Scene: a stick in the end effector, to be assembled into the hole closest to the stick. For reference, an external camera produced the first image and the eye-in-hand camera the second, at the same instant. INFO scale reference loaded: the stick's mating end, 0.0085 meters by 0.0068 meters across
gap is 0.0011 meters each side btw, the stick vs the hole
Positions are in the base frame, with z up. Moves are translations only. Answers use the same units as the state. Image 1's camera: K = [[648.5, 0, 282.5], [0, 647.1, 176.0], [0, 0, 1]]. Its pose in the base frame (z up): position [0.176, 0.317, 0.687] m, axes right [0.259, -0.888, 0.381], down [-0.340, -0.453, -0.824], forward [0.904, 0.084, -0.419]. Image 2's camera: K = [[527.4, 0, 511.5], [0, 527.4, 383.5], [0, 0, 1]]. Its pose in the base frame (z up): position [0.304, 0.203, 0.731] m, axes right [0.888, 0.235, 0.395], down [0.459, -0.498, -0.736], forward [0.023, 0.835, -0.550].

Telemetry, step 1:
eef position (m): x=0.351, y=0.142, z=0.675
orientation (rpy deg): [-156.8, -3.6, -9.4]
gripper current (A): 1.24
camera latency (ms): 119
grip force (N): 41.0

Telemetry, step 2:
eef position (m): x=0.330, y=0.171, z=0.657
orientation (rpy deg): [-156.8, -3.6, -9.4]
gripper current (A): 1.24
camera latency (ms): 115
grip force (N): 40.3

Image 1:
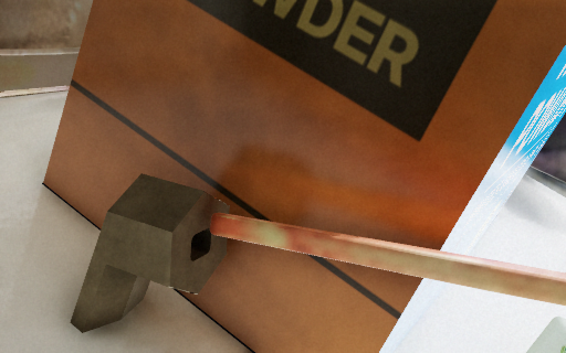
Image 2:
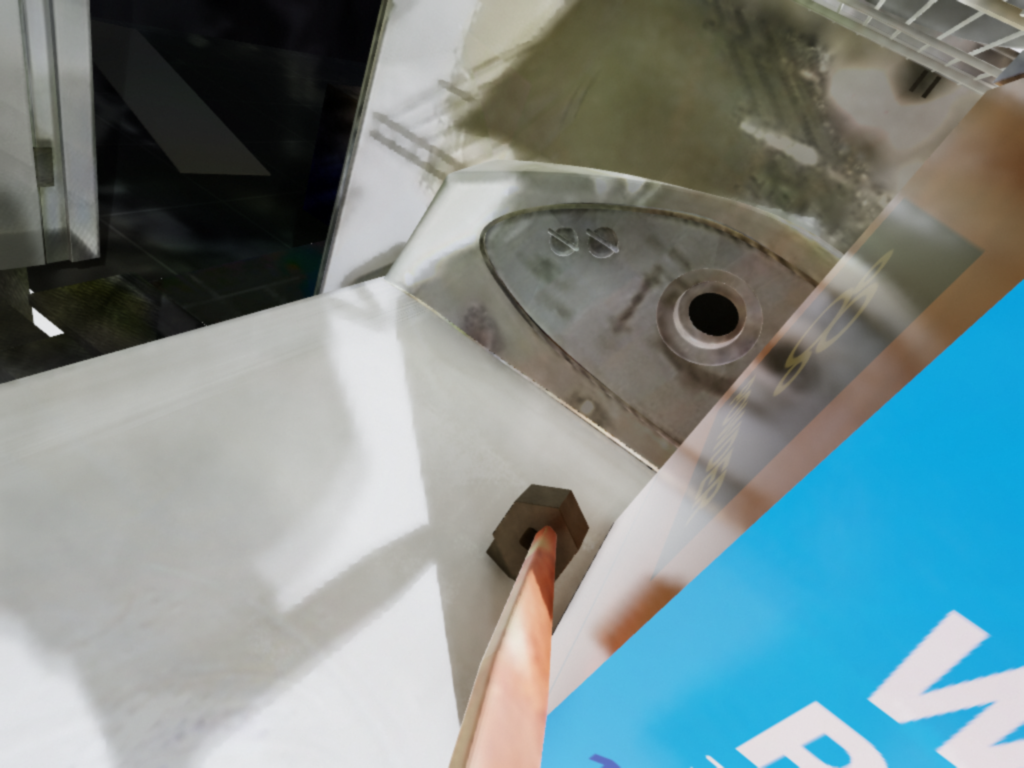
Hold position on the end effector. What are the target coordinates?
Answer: x=0.330, y=0.171, z=0.657
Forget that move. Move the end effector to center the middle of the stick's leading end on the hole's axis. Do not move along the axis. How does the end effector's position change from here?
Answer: x=-0.002, y=-0.002, z=-0.007
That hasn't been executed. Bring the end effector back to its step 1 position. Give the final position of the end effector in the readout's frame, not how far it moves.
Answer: x=0.351, y=0.142, z=0.675
